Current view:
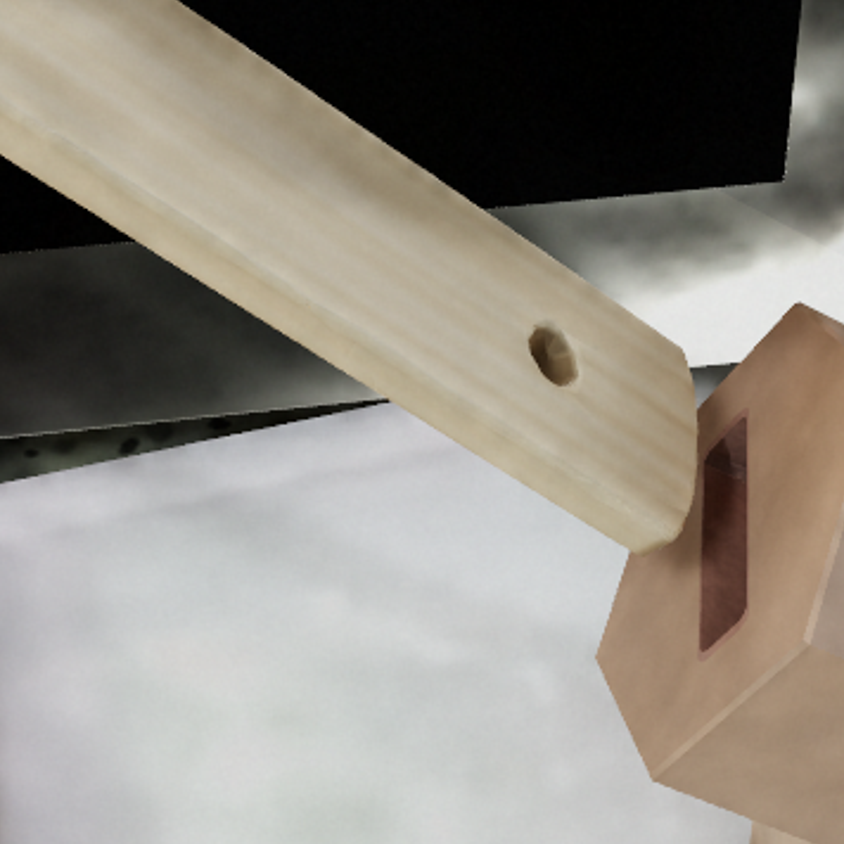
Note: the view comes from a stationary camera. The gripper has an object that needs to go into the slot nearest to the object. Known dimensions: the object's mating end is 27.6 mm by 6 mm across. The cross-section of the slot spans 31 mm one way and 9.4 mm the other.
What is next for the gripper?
Tilt the object's rear end 7.4 degrees down in the image and 11.8 degrees away from the camera, pivoting on its leading end. Twist it 4.7 degrees counterclockwise, as seen from its rear end. Shift the object 5 mm down in the image and 3 mm away from the camera. Then push it straight in.
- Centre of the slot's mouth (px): [724, 530]
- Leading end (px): [683, 463]
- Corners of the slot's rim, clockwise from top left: [747, 411], [747, 613], [699, 657], [704, 457]
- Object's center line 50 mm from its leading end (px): [328, 228]
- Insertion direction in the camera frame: [0.87, 0.38, 0.31]
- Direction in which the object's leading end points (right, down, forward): [0.73, 0.46, 0.50]
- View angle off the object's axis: 56.6 degrees
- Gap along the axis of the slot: 9 mm
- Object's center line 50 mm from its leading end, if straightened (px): [274, 277]
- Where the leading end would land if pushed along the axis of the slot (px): [753, 495]
